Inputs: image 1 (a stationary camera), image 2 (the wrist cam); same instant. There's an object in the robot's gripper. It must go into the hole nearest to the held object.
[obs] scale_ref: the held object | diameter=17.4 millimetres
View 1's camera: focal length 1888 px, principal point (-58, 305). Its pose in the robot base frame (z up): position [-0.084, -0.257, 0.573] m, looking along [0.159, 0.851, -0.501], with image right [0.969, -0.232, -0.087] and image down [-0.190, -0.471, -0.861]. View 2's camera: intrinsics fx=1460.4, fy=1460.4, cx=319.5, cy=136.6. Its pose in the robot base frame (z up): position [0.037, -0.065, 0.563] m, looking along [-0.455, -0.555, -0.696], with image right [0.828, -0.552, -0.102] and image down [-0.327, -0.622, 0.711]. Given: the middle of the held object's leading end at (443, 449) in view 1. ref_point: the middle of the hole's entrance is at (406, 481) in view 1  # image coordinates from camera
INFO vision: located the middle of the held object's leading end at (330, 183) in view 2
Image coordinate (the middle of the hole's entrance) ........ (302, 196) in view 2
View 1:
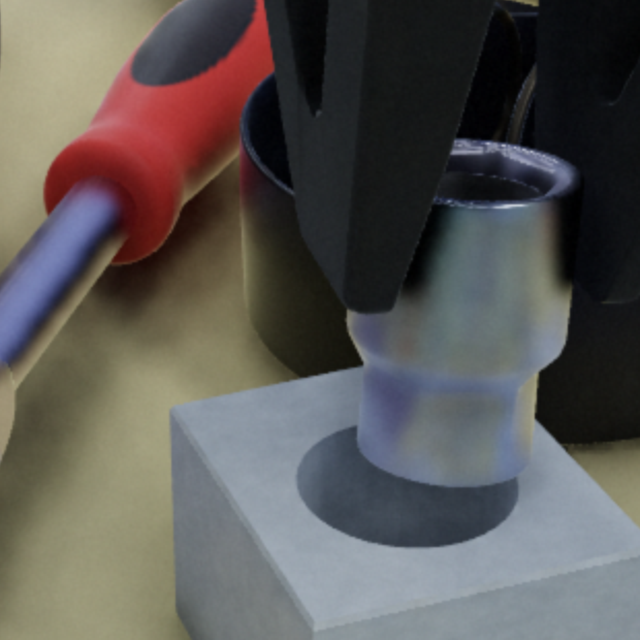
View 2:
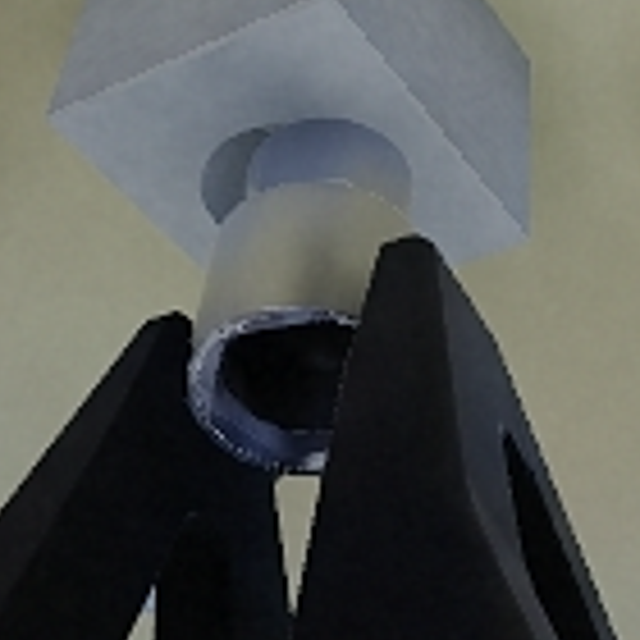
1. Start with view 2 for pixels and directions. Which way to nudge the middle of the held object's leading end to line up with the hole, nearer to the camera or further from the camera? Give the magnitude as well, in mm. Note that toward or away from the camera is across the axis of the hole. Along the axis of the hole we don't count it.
Further, 4 mm
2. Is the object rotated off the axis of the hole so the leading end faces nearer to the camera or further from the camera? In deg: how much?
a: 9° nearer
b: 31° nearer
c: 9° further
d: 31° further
c
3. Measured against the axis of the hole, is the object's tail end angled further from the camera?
No
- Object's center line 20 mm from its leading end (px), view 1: (464, 225)
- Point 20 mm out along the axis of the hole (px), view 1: (415, 273)
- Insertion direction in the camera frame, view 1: [0.09, 0.86, 0.50]
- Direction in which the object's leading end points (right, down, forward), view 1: [0.01, 0.93, 0.37]
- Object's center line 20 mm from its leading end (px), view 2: (309, 350)
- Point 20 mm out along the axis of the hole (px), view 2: (274, 386)
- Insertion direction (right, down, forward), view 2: [0.10, -0.71, 0.70]
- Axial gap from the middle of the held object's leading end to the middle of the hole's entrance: 1 mm
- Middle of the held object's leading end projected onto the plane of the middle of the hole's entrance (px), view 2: (331, 172)
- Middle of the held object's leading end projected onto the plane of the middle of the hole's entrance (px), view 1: (442, 462)
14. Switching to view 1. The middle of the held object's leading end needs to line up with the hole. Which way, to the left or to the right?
Left
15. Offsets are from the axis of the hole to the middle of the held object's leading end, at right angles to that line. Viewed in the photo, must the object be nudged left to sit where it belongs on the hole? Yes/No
Yes
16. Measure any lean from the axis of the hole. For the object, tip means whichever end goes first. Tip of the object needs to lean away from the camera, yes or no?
Yes
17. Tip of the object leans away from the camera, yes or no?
No
